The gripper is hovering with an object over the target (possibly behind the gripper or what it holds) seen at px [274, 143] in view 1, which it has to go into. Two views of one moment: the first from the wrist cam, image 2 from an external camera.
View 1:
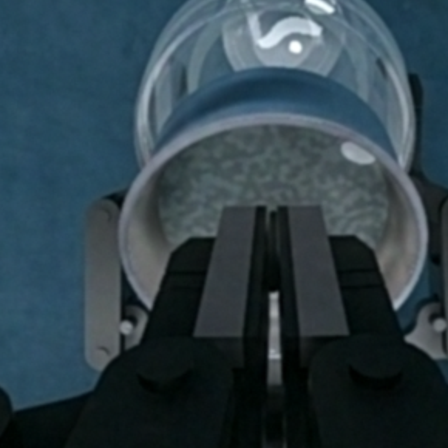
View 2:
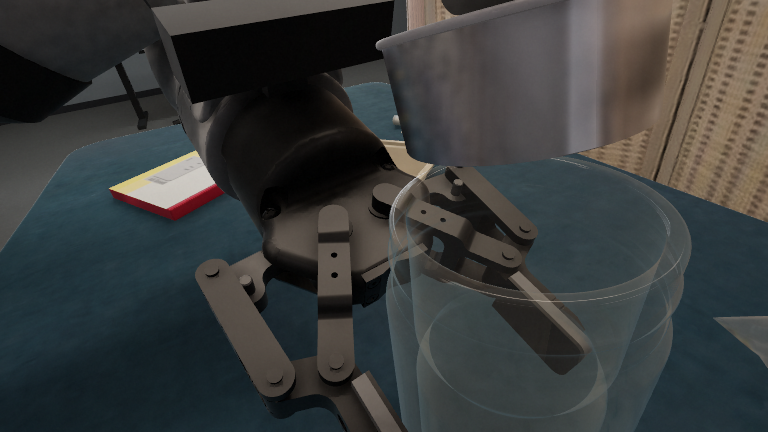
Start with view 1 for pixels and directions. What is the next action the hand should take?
Swing the object's back end 11 degrees towards the camera, pivoting on its leading end. Move the object 2.8 mm towards the camera. Then slide it straight in.
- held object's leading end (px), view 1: [273, 186]
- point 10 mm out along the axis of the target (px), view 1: [273, 158]
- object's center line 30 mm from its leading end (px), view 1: [273, 290]
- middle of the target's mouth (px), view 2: [524, 207]
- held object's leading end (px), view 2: [519, 126]
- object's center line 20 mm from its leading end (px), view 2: [510, 20]
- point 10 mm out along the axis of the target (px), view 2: [528, 167]
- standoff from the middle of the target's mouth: 18.3 mm
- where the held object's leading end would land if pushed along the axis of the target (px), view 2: [513, 203]
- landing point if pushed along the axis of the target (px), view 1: [275, 156]

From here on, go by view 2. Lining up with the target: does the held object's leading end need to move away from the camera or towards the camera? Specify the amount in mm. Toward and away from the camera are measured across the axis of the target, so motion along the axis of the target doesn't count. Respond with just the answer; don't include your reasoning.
towards, 1.5 mm

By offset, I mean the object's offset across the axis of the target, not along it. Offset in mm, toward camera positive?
-1.5 mm
